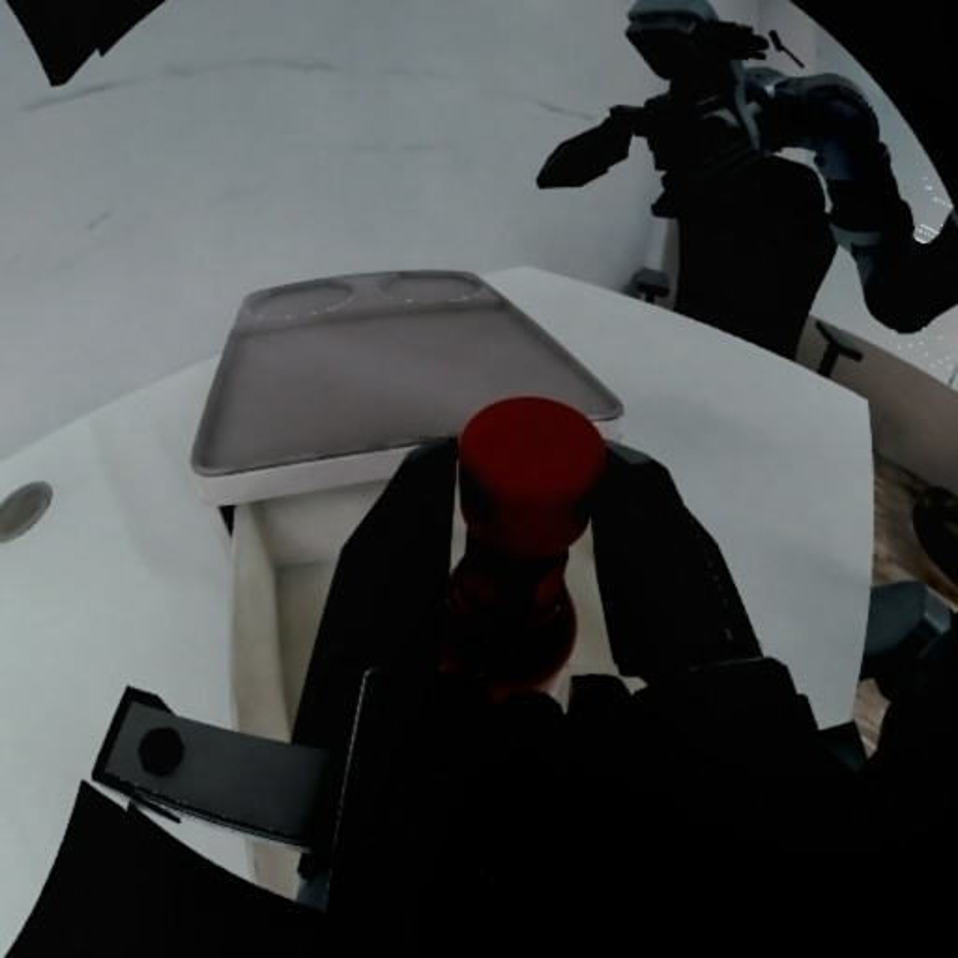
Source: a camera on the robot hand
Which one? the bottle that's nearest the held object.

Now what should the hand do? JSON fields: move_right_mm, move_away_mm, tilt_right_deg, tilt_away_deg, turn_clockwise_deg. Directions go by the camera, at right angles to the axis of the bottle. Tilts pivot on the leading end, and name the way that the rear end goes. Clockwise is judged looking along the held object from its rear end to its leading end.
{"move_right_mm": -0.6, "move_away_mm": -6.1, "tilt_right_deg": 1, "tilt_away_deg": 11, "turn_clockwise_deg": 0}

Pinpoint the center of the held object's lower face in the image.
(526,502)

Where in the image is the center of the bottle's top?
(517,537)

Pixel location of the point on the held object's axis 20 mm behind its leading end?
(534,440)

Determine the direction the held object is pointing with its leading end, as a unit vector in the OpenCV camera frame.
[-0.01, 0.65, 0.76]

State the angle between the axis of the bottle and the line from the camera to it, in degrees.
44 degrees

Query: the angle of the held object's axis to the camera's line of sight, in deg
38 degrees

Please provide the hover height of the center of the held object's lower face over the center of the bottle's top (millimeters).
6 mm

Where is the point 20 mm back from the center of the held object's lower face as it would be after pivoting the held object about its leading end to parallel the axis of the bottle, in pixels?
(537,429)

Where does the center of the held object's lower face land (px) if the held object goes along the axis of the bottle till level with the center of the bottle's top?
(523,519)
